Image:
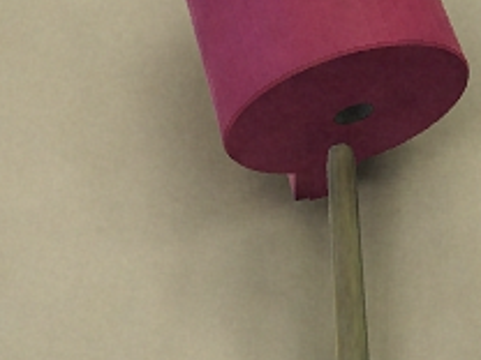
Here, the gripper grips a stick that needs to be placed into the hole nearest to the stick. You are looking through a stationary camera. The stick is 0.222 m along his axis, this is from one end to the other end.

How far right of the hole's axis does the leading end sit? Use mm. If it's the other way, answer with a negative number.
-3.8

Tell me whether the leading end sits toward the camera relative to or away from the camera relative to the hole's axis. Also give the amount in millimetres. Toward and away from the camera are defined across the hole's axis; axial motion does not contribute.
away, 5.4 mm

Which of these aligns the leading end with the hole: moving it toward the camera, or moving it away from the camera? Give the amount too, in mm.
toward, 5.4 mm

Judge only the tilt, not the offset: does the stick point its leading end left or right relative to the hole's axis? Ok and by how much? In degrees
right, 13°

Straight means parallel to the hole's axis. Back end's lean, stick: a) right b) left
b
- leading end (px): [340, 146]
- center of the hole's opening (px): [354, 114]
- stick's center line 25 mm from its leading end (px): [349, 297]
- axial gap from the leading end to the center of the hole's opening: 2.4 mm
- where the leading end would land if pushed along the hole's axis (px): [336, 134]
